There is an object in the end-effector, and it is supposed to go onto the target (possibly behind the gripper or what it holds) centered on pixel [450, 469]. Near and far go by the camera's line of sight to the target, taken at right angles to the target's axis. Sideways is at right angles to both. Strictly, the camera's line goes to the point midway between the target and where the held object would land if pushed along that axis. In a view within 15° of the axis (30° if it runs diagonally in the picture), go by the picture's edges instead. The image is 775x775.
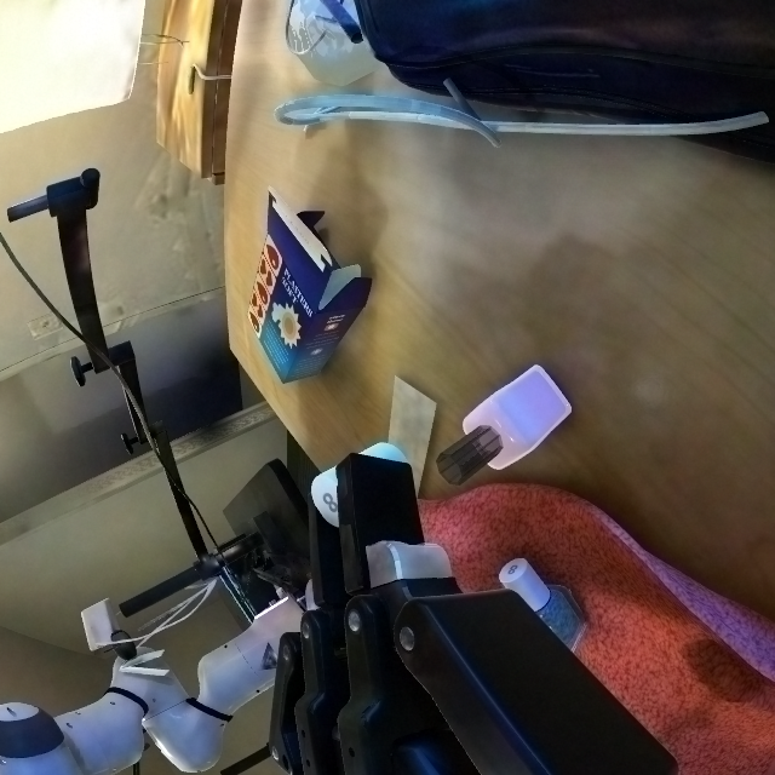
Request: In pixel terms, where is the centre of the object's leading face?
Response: (388, 467)
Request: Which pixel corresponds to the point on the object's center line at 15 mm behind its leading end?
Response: (359, 485)
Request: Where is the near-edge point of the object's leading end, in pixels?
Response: (404, 455)
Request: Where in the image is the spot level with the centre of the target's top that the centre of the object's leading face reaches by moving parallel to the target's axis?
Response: (426, 442)
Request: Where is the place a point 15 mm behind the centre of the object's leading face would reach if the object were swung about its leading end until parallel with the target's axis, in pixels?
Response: (353, 489)
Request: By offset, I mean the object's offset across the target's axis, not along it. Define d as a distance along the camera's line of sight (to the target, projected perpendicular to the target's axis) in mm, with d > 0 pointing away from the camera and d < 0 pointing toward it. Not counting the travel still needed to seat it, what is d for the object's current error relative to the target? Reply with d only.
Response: 2
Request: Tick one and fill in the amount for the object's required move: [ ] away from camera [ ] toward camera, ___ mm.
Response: Toward camera, 2 mm
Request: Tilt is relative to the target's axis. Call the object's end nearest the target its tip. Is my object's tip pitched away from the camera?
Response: Yes.
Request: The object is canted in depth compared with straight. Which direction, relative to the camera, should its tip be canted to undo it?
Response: Toward the camera
